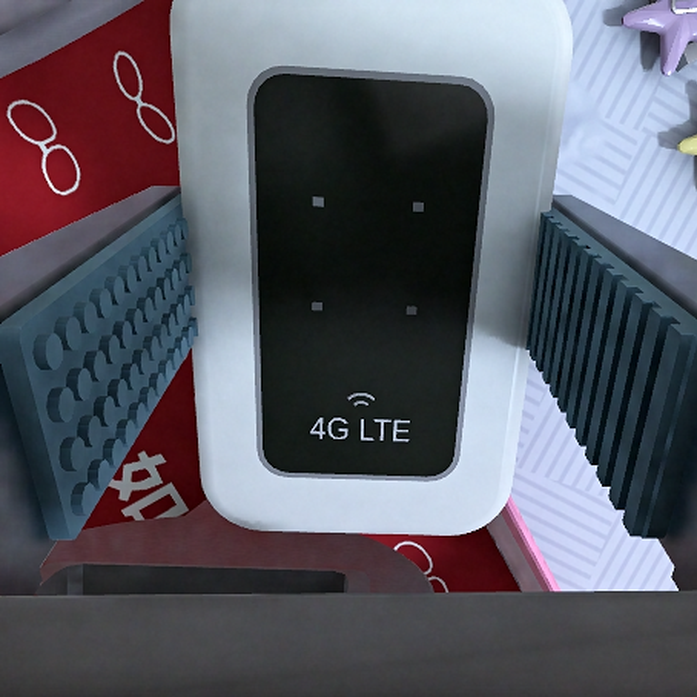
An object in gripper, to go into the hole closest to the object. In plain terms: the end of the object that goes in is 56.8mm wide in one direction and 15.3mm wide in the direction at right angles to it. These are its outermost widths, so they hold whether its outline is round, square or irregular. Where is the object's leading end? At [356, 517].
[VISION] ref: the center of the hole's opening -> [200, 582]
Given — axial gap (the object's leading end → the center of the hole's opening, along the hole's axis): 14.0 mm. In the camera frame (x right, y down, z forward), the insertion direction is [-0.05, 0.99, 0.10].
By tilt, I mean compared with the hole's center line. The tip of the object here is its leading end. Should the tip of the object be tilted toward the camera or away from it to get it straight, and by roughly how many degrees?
Toward the camera, 16°
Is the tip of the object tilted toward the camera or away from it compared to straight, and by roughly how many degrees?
Away from the camera, 16°
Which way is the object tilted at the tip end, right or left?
Right
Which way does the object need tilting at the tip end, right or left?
Left
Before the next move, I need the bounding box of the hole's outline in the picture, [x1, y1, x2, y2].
[26, 563, 348, 604]
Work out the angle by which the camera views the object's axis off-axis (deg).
57 degrees
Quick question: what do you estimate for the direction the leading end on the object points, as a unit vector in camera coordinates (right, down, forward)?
[-0.05, 0.93, 0.38]
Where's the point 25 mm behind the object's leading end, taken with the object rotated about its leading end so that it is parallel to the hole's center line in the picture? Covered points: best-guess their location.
[362, 390]
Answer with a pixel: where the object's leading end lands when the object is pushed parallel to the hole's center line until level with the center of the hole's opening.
[353, 586]
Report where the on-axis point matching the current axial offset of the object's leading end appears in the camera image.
[201, 512]
